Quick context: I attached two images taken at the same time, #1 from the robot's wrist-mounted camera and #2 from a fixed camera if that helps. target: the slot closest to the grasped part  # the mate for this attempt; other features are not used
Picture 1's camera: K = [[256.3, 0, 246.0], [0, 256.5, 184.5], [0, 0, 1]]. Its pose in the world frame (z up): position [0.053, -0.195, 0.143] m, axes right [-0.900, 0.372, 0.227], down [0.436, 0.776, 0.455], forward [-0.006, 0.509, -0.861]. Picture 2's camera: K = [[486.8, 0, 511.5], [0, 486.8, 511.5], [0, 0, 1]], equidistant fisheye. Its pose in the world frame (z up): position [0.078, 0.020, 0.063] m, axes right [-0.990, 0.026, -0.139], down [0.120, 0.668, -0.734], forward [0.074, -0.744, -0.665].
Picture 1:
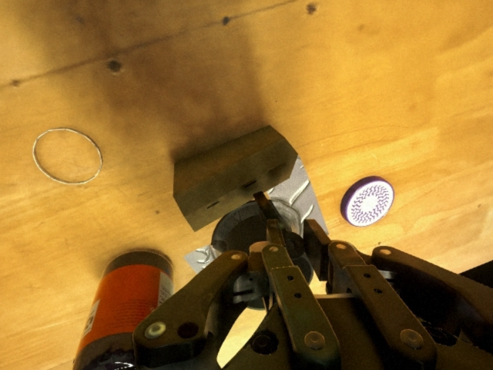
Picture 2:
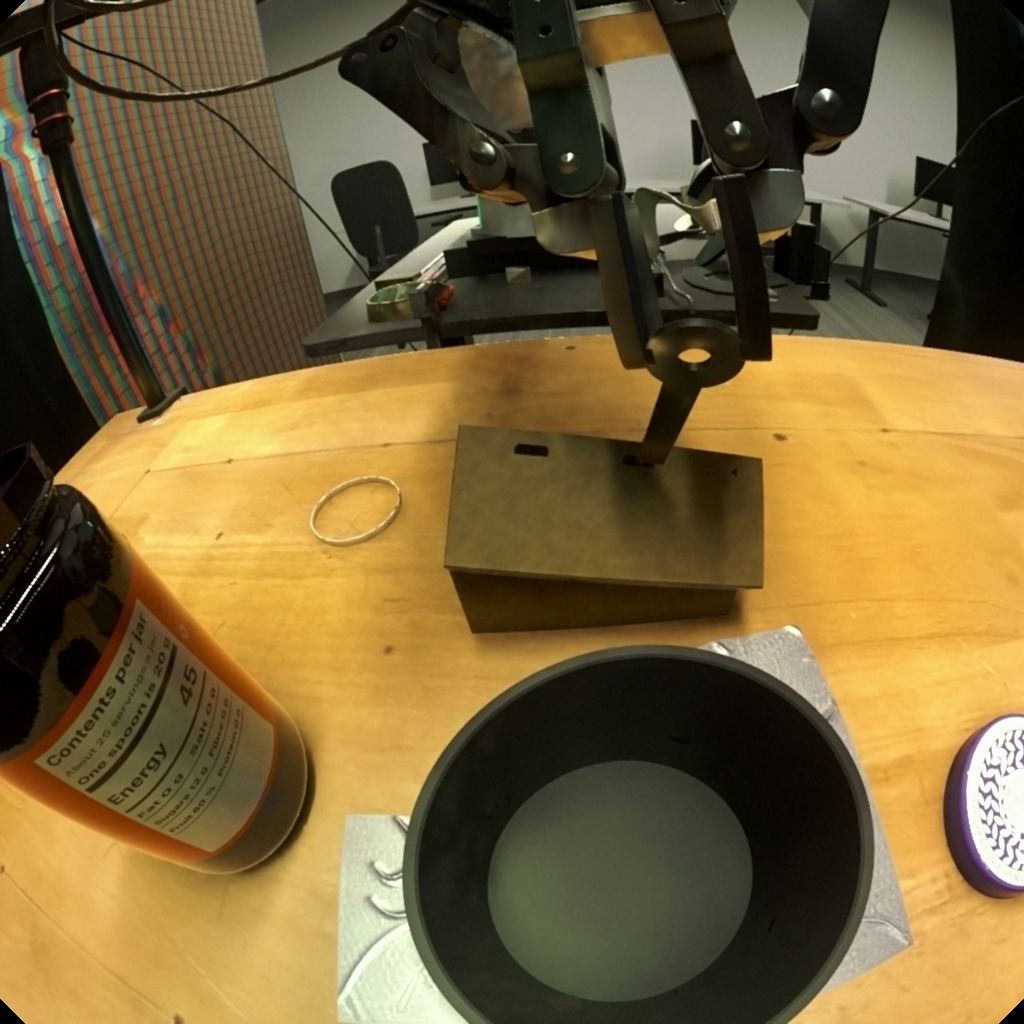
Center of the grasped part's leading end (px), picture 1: (257, 192)
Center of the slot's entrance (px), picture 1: (250, 183)
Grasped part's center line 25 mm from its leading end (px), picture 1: (273, 218)
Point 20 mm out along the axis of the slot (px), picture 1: (265, 204)
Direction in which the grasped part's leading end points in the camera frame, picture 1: [-0.43, -0.72, 0.54]
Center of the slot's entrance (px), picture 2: (639, 460)
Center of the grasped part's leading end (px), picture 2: (649, 461)
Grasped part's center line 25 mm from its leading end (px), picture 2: (670, 413)
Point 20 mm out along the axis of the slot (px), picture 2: (660, 440)
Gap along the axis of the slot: 8 mm
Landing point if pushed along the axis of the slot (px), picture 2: (641, 468)
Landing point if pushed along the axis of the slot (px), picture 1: (251, 184)
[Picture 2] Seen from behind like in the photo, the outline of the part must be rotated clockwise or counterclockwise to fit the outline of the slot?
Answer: counterclockwise
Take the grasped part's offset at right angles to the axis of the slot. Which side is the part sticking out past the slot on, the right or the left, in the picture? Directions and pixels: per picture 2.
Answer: right
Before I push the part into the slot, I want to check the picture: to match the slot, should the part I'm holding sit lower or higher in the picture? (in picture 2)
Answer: higher
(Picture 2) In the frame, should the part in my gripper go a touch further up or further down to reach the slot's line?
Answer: up
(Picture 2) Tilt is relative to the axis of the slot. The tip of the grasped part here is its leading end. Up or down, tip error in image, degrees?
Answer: Down 12°
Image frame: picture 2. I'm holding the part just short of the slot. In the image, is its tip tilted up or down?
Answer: Down
